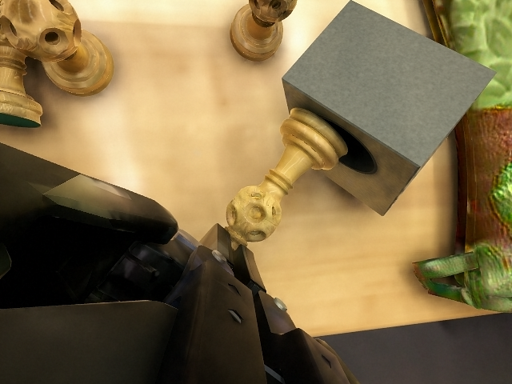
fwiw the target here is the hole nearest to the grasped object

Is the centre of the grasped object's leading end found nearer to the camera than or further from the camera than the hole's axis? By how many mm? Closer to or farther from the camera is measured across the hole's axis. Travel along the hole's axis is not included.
Further, 1 mm
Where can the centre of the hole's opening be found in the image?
(339, 145)
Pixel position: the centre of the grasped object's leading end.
(318, 132)
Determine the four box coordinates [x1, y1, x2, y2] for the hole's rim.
[307, 117, 374, 172]
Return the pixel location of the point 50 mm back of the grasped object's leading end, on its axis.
(241, 227)
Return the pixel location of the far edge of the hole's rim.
(330, 154)
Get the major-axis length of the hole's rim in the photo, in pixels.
82 px
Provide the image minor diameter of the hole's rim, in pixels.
28 px
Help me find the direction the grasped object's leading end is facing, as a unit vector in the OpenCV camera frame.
[0.63, -0.77, 0.10]
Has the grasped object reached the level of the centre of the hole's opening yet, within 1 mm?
Yes
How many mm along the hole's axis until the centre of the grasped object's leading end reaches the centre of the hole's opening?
1 mm
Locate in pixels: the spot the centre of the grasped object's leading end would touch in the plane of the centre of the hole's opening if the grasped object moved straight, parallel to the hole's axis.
(319, 130)
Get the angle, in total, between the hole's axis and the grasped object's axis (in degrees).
2°
